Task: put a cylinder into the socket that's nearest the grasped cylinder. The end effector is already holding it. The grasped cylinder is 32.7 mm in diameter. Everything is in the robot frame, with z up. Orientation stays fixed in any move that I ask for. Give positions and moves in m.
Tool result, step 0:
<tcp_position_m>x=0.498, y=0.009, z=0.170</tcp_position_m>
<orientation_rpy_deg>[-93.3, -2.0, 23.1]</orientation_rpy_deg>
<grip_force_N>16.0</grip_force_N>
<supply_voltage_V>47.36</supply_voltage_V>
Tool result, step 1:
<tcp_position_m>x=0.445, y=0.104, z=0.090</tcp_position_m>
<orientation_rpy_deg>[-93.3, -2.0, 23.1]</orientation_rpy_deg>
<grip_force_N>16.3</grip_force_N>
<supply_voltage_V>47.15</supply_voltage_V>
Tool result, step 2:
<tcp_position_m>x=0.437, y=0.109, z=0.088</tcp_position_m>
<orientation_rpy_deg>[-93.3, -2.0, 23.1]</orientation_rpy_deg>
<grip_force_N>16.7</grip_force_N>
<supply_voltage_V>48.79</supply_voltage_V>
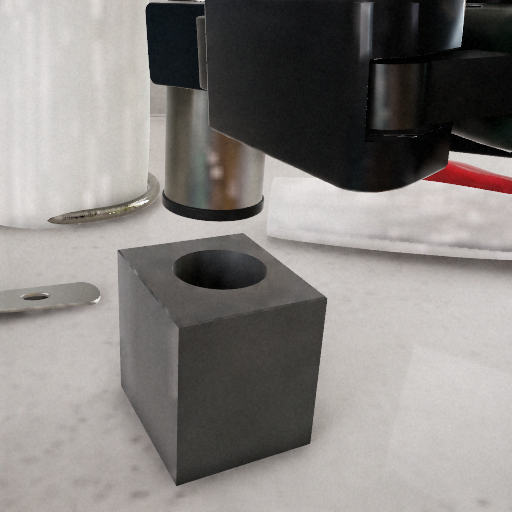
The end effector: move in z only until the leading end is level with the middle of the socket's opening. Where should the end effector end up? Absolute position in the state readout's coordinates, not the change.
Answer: x=0.437, y=0.109, z=0.061
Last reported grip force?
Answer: 16.7 N
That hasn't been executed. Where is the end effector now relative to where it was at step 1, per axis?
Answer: x=-0.008, y=0.005, z=-0.002
